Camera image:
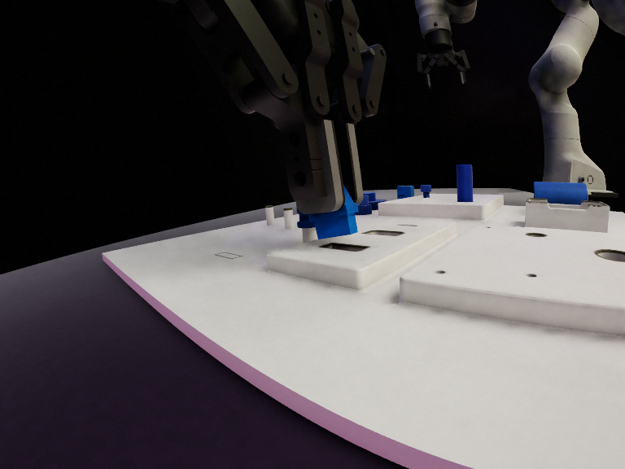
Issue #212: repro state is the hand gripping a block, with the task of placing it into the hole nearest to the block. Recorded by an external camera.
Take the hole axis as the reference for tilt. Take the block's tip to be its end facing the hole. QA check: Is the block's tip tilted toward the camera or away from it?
The tip is tilted 6° toward the camera.
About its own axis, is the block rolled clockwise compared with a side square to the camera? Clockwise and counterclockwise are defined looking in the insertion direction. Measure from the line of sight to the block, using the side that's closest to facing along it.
yes
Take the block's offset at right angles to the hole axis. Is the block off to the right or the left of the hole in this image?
The left
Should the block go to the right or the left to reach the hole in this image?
The right
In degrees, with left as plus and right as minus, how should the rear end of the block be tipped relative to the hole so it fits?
-8°
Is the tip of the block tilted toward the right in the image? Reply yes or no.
yes
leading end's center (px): (337, 236)
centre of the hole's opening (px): (343, 246)
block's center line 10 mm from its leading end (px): (333, 214)
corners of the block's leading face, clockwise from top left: (317, 239), (325, 237), (358, 232), (351, 234)
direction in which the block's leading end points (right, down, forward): [0.20, 0.98, 0.05]
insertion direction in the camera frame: [0.07, 0.98, 0.17]
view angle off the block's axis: 86°
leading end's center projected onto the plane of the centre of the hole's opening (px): (338, 246)
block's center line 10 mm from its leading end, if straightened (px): (336, 213)
